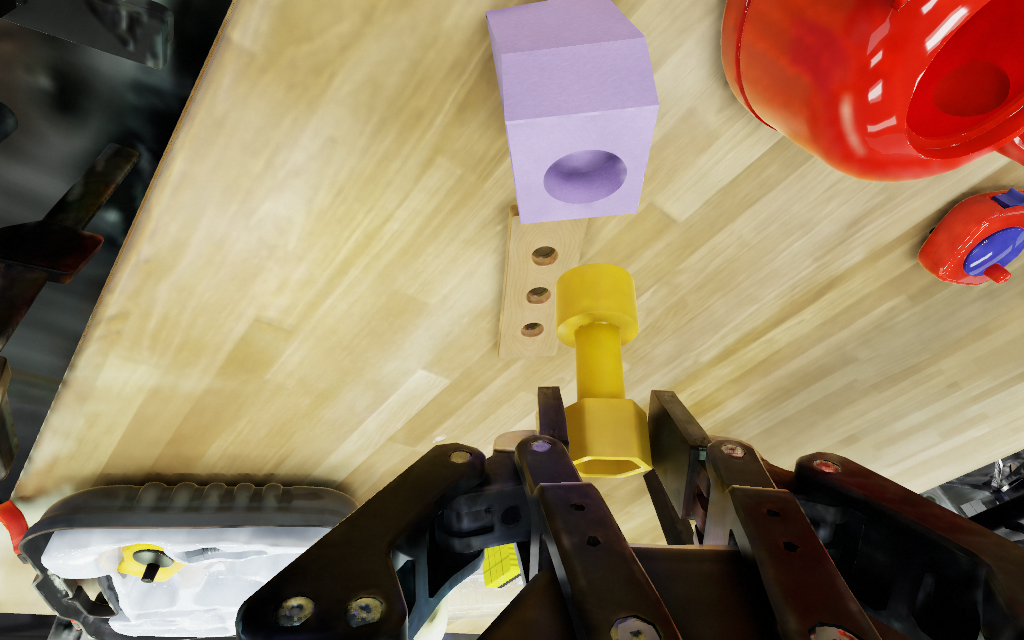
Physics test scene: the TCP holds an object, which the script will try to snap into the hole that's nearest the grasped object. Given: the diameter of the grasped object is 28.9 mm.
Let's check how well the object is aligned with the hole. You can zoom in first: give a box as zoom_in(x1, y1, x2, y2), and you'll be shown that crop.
zoom_in(370, 40, 910, 580)
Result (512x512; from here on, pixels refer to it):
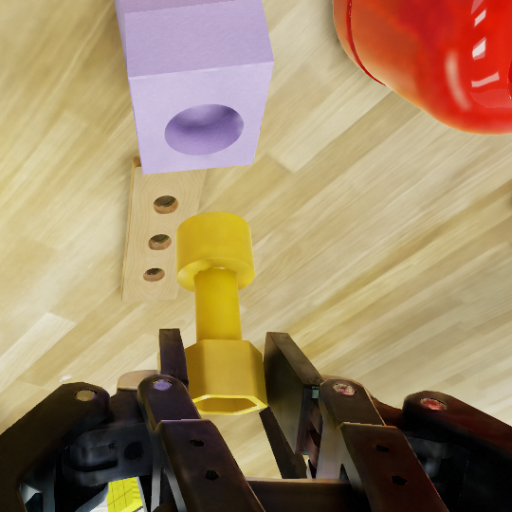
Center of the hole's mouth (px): (203, 131)
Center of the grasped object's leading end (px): (212, 232)
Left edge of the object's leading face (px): (175, 236)
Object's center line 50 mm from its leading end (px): (220, 357)
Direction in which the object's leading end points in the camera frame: [0.03, -0.87, 0.49]
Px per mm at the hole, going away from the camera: 1.6
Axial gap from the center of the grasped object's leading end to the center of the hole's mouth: 35.6 mm
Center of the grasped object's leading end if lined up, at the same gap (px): (213, 213)
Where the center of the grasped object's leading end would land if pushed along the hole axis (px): (203, 155)
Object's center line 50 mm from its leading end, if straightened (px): (227, 362)
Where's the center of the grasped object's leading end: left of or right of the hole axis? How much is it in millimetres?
Left, 1.2 mm
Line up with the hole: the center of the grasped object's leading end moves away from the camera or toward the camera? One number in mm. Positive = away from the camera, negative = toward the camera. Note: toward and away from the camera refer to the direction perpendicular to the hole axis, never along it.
-15.9
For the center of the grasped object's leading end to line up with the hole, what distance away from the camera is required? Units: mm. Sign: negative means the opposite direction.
-15.9
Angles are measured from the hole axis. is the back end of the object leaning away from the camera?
no
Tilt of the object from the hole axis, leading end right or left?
Right
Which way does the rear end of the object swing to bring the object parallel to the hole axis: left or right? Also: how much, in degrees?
Right, 2.6 degrees
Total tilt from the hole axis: 7.6 degrees
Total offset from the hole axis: 15.9 mm
